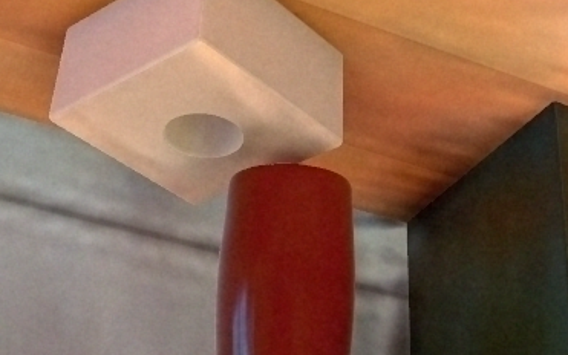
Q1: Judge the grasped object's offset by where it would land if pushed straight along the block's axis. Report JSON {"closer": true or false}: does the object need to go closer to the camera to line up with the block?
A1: {"closer": true}
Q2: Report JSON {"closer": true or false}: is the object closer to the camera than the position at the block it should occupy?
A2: {"closer": false}
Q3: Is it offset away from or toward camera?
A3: Away
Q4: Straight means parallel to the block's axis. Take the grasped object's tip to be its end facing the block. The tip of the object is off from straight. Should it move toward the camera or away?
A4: away
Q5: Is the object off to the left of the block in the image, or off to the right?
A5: It's off to the right.
